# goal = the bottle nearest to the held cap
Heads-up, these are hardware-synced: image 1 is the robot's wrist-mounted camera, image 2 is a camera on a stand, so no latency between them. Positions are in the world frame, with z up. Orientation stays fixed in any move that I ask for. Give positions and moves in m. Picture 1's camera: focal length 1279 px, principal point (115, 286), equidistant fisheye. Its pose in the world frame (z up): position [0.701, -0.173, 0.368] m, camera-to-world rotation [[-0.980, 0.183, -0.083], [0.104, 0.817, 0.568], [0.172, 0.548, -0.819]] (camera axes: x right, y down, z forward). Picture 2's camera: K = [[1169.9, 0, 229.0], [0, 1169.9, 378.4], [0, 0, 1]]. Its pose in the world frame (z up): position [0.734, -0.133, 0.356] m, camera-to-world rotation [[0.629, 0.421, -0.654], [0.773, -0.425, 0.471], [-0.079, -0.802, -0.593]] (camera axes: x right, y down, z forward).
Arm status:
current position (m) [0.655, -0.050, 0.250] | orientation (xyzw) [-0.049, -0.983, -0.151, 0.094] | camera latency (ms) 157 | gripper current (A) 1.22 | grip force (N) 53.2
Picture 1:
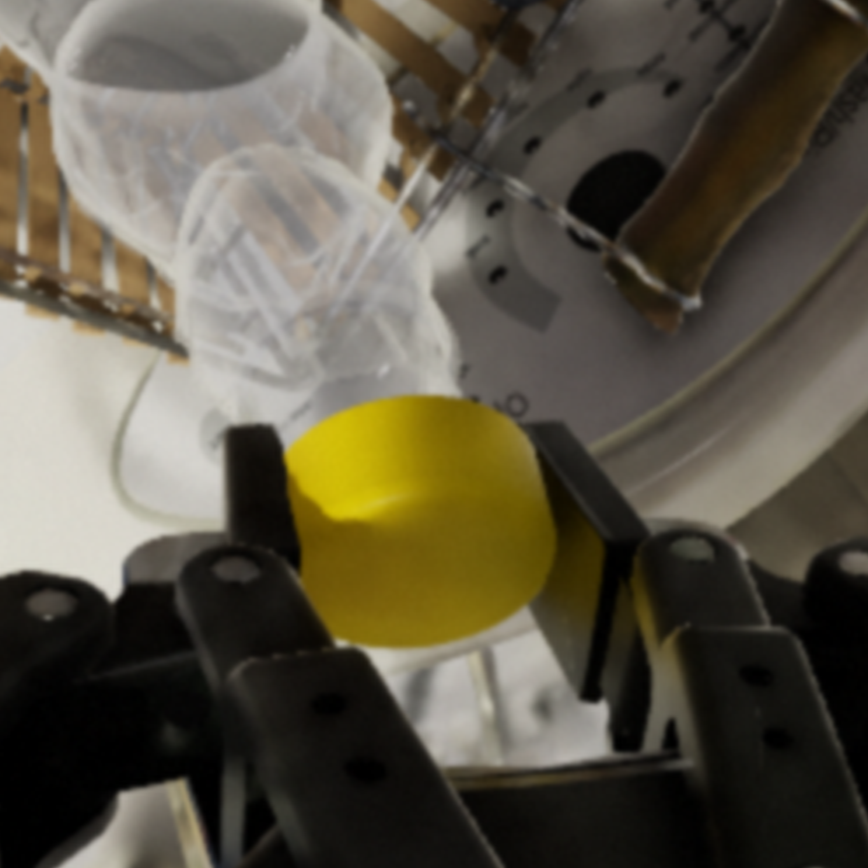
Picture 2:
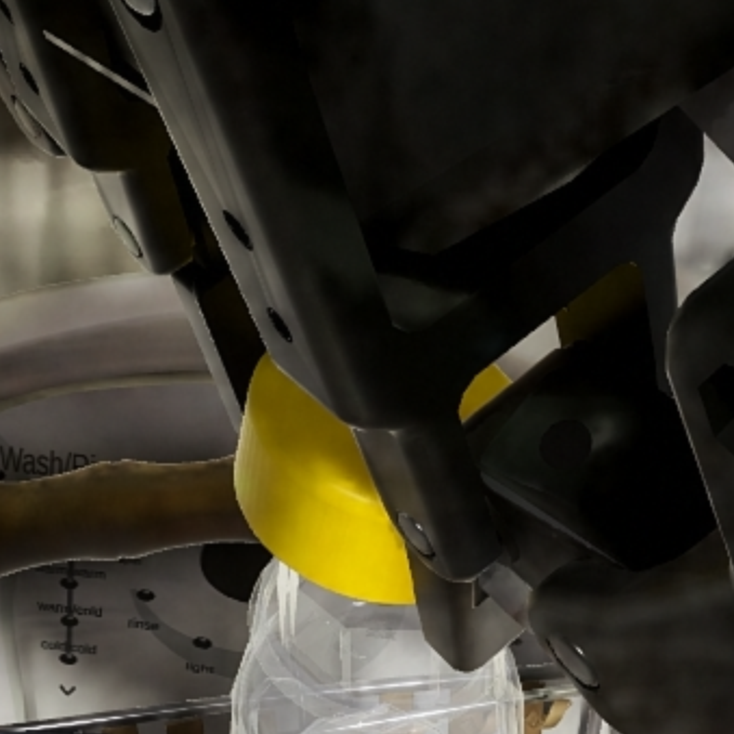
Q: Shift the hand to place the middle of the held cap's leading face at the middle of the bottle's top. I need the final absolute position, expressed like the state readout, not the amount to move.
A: [0.658, -0.049, 0.241]
